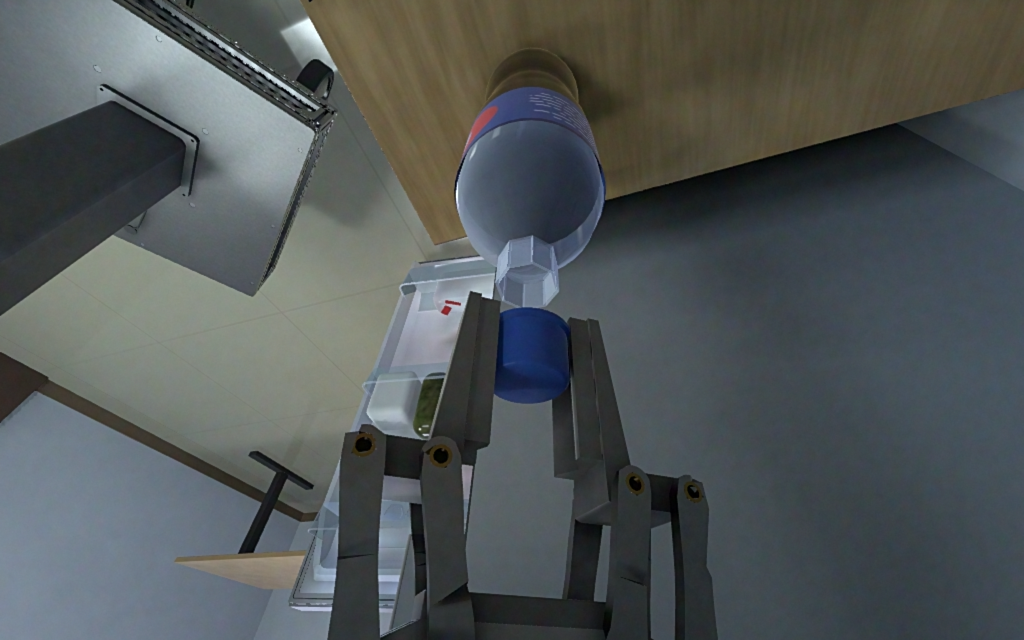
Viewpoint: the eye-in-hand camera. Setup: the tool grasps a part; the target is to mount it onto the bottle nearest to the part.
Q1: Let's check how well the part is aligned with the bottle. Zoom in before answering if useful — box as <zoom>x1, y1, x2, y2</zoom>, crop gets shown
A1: <zoom>420, 240, 640, 460</zoom>
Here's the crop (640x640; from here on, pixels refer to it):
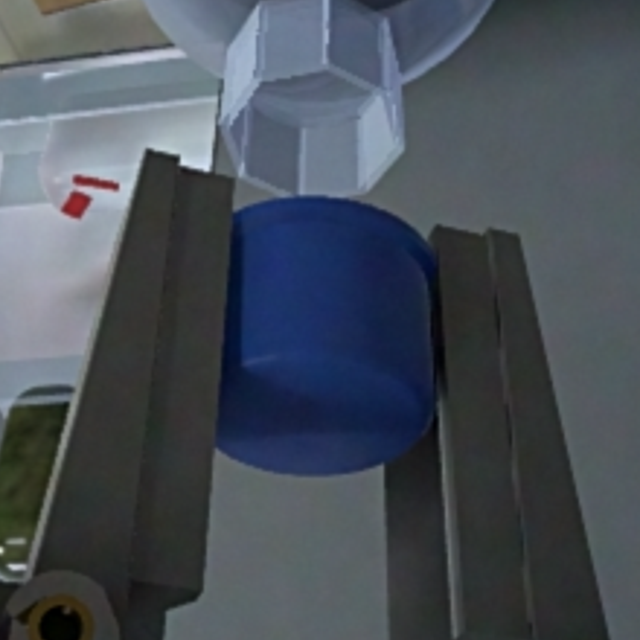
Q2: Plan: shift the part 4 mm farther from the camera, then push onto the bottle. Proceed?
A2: Not yet. That move goes the wrong way. Swing the part's back end 6° closer to the camera, pivoting on its leading end. Shift the part 4 mm closer to the camera. Then slide it straight on.
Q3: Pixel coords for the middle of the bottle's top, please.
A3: (312, 138)
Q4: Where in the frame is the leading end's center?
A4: (312, 277)
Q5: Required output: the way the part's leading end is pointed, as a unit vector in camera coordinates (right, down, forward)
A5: [0.04, -0.78, 0.63]
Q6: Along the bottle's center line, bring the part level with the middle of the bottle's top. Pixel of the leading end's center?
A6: (314, 157)
